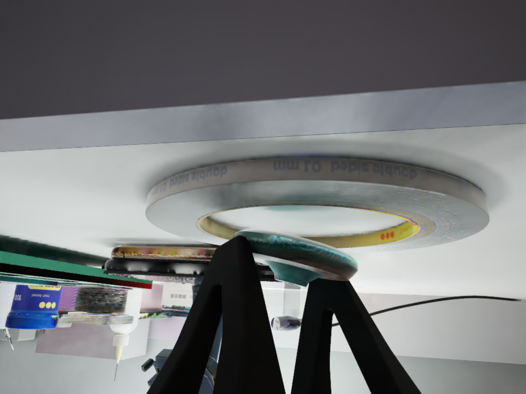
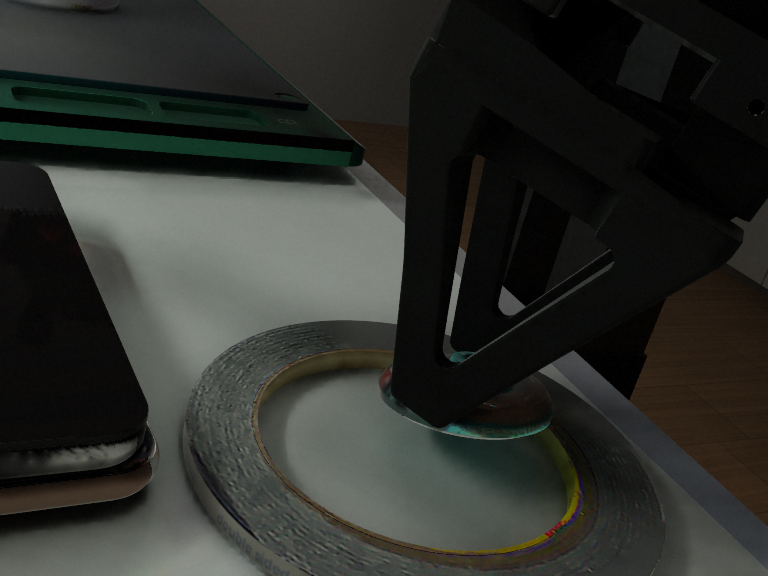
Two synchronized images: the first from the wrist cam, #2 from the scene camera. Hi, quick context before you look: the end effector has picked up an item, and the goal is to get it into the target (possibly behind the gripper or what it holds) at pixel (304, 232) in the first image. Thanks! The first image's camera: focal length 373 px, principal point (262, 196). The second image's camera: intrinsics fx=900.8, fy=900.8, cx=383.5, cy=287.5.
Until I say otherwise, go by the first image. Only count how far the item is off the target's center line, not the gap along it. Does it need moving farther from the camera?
Yes.
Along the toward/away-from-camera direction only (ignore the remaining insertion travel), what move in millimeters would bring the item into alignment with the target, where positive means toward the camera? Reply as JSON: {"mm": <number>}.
{"mm": -11.7}
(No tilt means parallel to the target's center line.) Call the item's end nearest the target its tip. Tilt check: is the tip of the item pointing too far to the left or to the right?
right
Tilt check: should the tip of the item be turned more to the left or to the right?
left
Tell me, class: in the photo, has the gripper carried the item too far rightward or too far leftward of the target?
It has carried it too far leftward.
